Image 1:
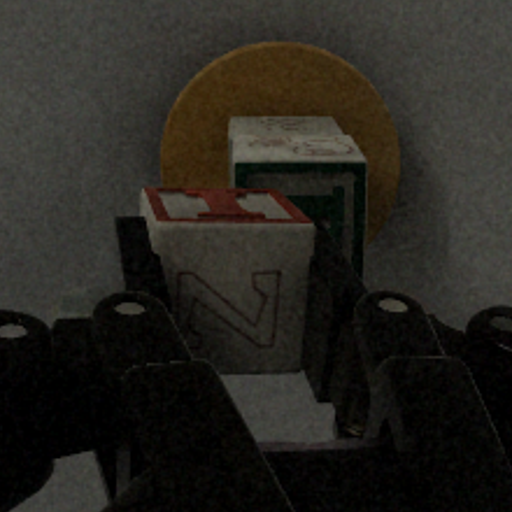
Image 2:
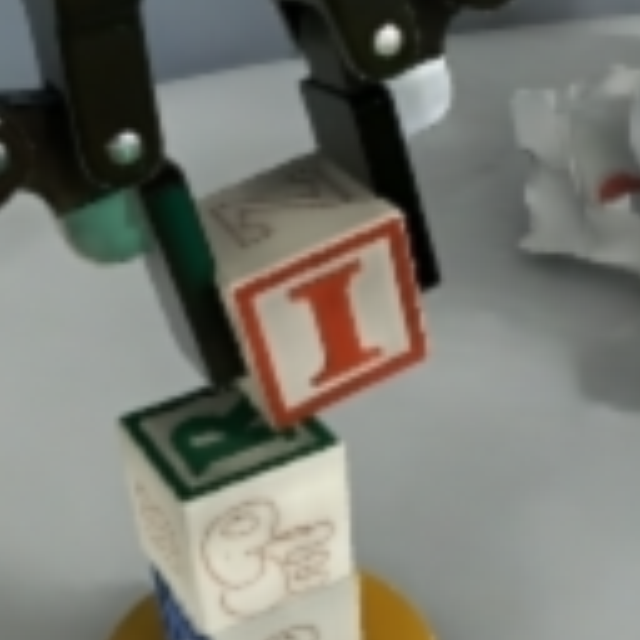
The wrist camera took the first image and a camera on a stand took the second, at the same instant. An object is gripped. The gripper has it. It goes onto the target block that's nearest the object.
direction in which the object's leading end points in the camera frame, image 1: [-0.01, -0.31, 0.95]
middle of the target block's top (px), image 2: [226, 428]
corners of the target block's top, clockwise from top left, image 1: [231, 159], [369, 159], [364, 290], [233, 290]
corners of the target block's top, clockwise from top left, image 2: [112, 415], [265, 362], [348, 442], [180, 506]
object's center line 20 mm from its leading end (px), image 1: [223, 284]
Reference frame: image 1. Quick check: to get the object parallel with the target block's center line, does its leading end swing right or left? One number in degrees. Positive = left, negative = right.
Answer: -11
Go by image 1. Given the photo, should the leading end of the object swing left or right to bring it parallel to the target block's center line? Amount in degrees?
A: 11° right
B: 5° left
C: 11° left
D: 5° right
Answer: A
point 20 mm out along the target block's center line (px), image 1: [307, 255]
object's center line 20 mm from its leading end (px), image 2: [291, 261]
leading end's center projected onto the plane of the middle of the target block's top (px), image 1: [208, 247]
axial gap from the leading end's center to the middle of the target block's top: 5.4 mm
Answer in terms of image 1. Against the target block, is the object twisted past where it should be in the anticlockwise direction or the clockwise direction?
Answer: clockwise
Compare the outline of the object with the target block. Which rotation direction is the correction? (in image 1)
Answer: Counterclockwise
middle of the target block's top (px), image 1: [300, 226]
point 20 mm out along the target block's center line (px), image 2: [213, 326]
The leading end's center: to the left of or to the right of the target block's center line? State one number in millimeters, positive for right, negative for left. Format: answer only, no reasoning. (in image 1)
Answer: -20.8
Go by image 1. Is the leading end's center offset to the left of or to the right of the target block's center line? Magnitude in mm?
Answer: 20.8 mm left
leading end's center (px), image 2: [316, 353]
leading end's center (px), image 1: [207, 254]
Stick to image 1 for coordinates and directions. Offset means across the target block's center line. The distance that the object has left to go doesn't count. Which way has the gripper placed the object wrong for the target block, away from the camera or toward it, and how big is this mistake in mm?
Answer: Away from the camera, 3.9 mm.
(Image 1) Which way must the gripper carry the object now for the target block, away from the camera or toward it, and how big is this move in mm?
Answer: Toward the camera, 3.9 mm.
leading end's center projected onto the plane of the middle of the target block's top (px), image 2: [318, 378]
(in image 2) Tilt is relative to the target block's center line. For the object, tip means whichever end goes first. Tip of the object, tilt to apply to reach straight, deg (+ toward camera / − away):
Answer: 6°
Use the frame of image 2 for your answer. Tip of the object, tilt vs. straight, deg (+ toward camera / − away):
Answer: -6°
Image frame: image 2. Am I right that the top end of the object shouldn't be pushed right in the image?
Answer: No
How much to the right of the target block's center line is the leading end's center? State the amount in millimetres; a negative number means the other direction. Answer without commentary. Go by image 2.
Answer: +16.8
